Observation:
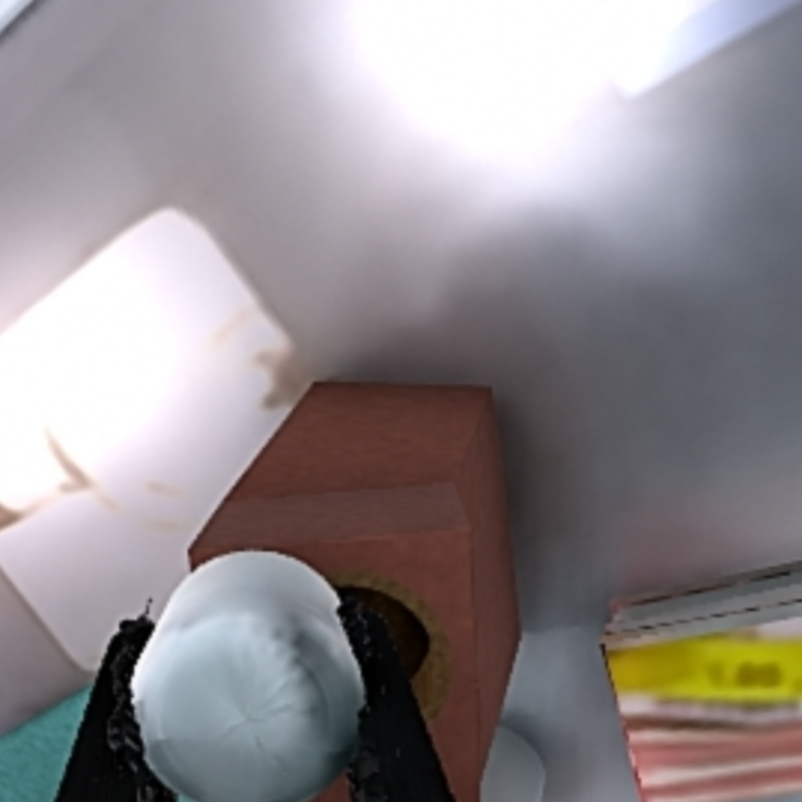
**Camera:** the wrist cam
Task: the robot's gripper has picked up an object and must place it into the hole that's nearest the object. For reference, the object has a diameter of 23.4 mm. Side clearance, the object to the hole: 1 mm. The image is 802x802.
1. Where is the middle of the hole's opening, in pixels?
(346, 670)
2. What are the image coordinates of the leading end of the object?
(254, 644)
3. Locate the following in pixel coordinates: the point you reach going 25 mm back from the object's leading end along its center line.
(246, 712)
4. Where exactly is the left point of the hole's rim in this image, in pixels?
(258, 653)
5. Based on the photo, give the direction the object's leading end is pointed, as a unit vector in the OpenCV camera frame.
[0.07, -0.06, 1.00]
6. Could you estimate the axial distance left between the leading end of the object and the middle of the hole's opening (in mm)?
18 mm
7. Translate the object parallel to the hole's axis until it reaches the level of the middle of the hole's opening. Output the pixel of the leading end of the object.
(270, 598)
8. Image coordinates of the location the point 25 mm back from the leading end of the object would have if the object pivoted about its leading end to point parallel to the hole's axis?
(223, 732)
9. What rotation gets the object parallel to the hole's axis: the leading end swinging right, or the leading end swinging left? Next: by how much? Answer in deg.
right, 4.1°
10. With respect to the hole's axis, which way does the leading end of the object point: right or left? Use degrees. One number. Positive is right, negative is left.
-4.1
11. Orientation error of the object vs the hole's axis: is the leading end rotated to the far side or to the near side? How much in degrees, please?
far side, 6.1°
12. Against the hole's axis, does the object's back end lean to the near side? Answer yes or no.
yes
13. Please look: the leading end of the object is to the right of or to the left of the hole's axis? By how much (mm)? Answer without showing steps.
left, 13 mm
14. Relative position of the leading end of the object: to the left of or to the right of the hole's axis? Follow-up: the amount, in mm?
left, 13 mm
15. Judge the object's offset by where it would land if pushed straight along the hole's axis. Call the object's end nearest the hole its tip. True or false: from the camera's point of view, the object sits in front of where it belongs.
True
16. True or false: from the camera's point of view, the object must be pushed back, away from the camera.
True
